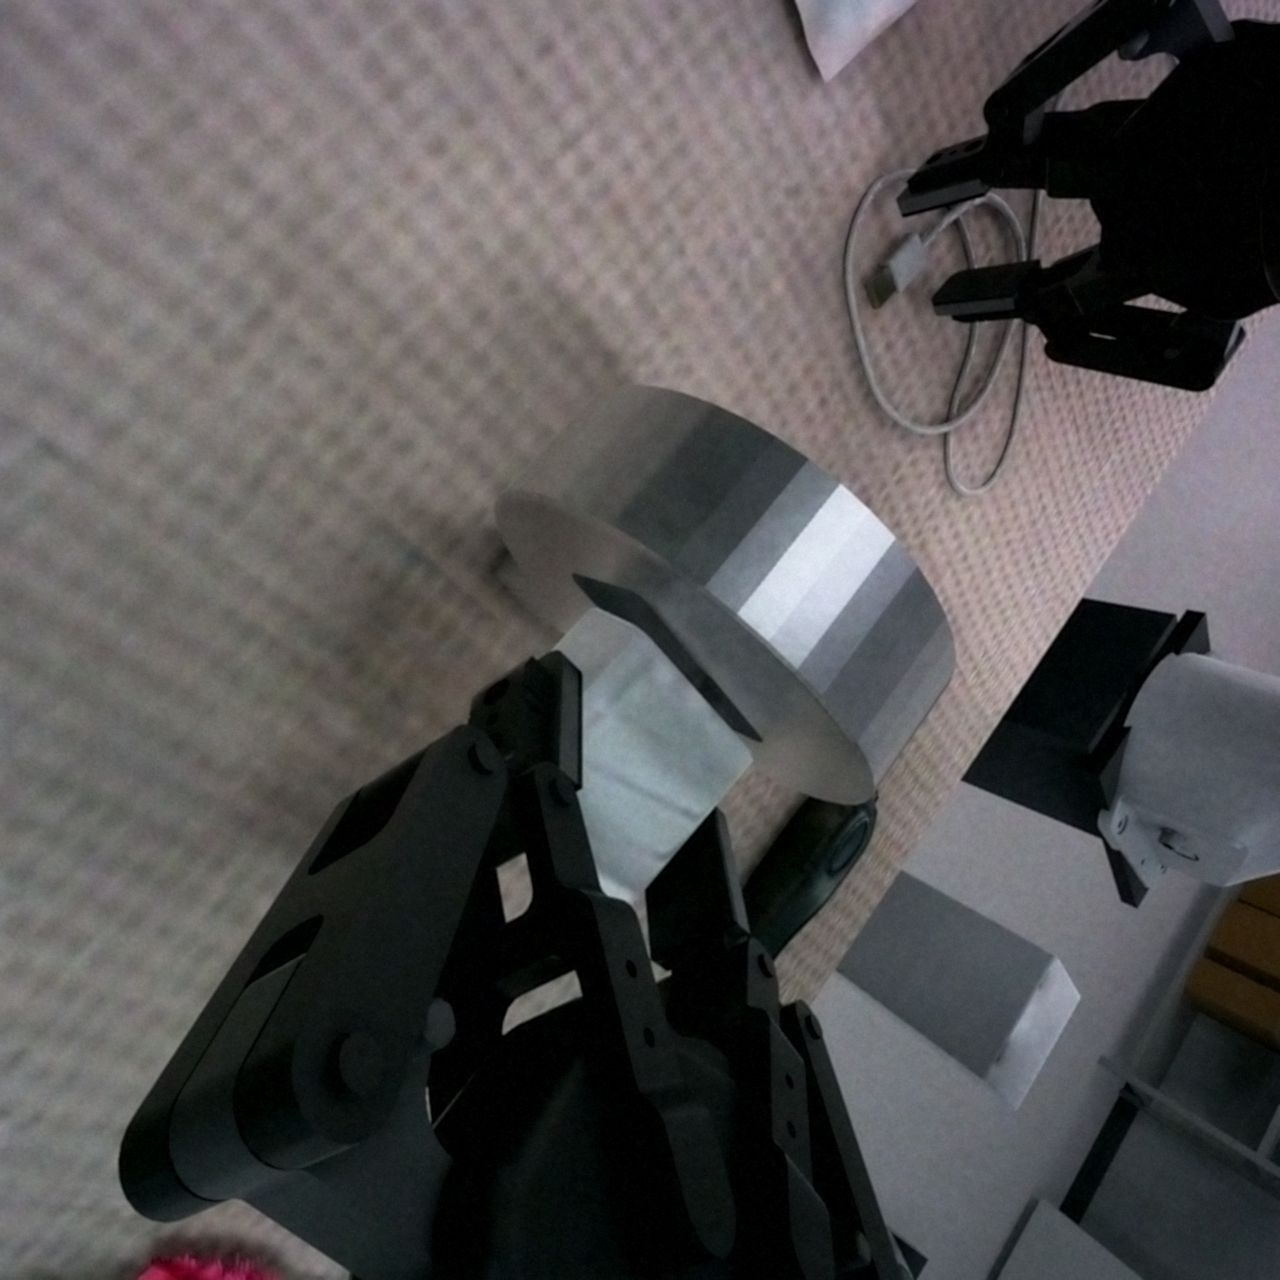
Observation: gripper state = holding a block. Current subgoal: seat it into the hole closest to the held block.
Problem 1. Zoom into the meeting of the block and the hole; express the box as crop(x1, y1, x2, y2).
crop(450, 520, 880, 950)
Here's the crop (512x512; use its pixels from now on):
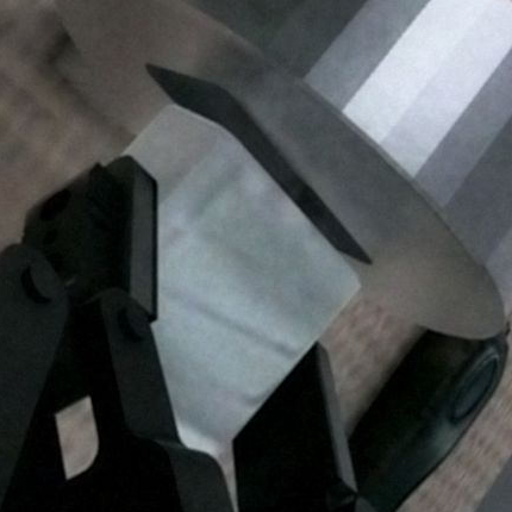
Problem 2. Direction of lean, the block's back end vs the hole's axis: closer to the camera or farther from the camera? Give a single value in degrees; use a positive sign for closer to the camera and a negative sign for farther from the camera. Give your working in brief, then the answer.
If it were straight, the block would be seen about 77° from end-on
It's seen about 81° from end-on
Its back end leans 81 - 77 = 4° farther from the camera, so its leading end points closer to the camera
=> -4
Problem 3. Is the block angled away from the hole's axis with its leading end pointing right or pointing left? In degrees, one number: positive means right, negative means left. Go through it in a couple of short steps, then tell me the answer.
Leading end at (269,193)
30 mm back along its center line: (171,303)
If it were straight, that would be at (177,308)
The difference has a component of 7.6 px left
At about 5.03 px/mm, that's 7.6 / 5.03 = 1.5 mm
Its back end leans asin(1.5 / 30) = 3° that way, so its leading end points right
=> 3
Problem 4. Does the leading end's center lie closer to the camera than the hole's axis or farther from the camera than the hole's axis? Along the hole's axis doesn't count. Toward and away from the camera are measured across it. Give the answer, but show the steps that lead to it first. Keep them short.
Leading end at (269,193), hole at (260,167)
Gap along the axis ≈ 2.5 mm
Pushed straight in, it lands at (276,184)
Its miss has a component of 3.1 px farther from the camera
Scale that way ≈ 1.13 px/mm
Offset = 3.1 / 1.13 = 2.7 mm
=> farther
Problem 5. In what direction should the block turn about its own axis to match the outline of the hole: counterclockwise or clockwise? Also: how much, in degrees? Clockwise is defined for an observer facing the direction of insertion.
clockwise, 4°
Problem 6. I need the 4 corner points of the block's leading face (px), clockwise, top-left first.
(164,96), (228,125), (372,288), (300,245)
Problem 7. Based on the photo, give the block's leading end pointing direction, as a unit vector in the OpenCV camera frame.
[0.66, -0.73, 0.17]
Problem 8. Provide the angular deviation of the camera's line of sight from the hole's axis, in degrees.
76°
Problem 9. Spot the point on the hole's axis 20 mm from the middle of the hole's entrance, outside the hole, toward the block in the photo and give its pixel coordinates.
(199,243)
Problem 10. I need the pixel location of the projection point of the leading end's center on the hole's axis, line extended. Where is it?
(253,176)
